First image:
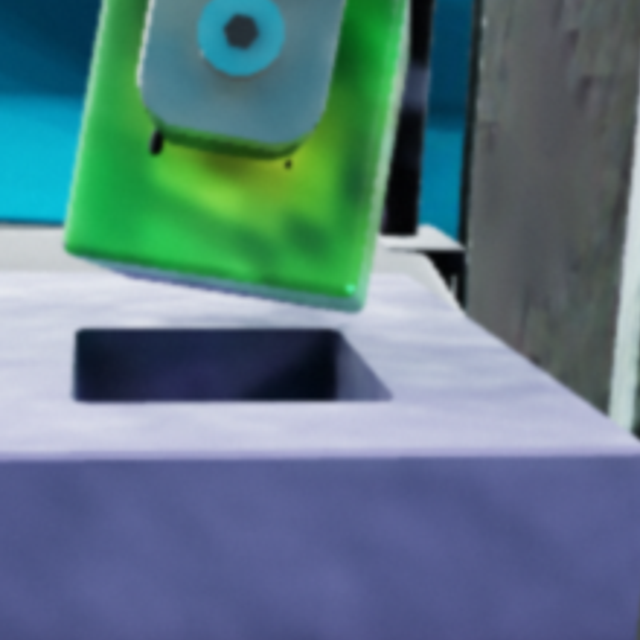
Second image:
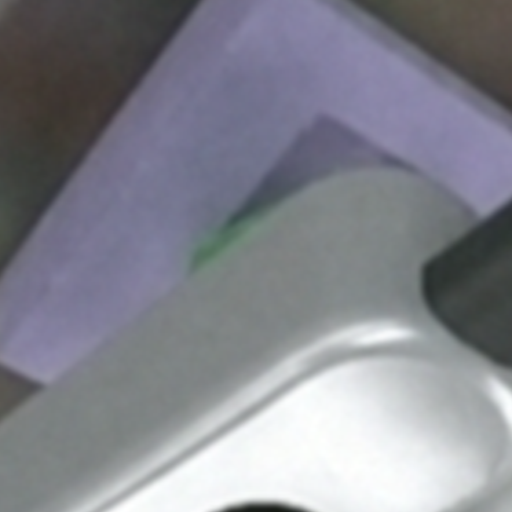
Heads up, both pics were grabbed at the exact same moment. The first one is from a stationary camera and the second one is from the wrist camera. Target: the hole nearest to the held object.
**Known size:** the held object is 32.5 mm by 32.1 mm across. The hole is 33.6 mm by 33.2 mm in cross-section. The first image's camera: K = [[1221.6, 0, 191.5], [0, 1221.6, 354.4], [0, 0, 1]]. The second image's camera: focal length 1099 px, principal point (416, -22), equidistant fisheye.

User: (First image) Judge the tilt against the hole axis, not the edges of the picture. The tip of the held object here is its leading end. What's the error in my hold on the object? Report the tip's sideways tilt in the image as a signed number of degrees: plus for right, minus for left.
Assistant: -8°
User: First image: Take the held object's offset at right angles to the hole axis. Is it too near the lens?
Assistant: No
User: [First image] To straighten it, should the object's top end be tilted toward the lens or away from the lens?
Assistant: Toward the lens, 14 degrees.
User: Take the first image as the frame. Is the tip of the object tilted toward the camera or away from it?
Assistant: toward
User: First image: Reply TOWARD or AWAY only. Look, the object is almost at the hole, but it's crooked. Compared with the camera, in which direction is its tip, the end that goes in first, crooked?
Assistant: TOWARD
